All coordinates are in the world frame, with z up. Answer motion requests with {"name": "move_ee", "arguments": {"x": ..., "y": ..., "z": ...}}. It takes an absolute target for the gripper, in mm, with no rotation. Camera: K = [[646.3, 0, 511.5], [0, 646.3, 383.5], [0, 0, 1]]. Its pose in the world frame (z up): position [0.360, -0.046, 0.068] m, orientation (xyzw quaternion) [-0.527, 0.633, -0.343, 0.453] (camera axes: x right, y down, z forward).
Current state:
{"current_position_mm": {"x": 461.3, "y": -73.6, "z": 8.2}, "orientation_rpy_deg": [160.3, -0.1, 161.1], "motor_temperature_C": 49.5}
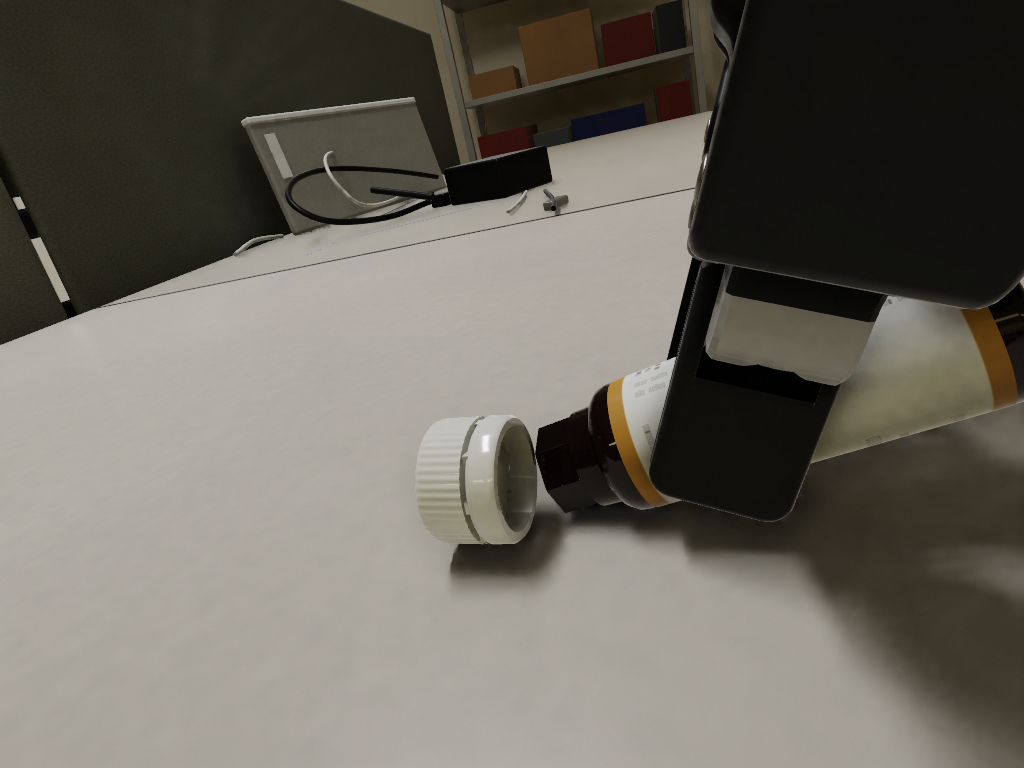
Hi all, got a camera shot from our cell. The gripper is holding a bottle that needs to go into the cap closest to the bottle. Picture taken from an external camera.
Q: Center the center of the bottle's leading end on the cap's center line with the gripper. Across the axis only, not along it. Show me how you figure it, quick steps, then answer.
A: Now at {"x": 461.3, "y": -73.6, "z": 8.2}
Move by {"x": -11.2, "y": 4.1, "z": 5.4}
x: 461.3 - 11.2 = 450.1
y: -73.6 + 4.1 = -69.5
z: 8.2 + 5.4 = 13.6
Answer: {"name": "move_ee", "arguments": {"x": 450.1, "y": -69.5, "z": 13.6}}

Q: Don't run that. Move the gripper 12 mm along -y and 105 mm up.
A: {"name": "move_ee", "arguments": {"x": 461.3, "y": -85.6, "z": 113.2}}

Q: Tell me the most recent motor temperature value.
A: 49.5 C
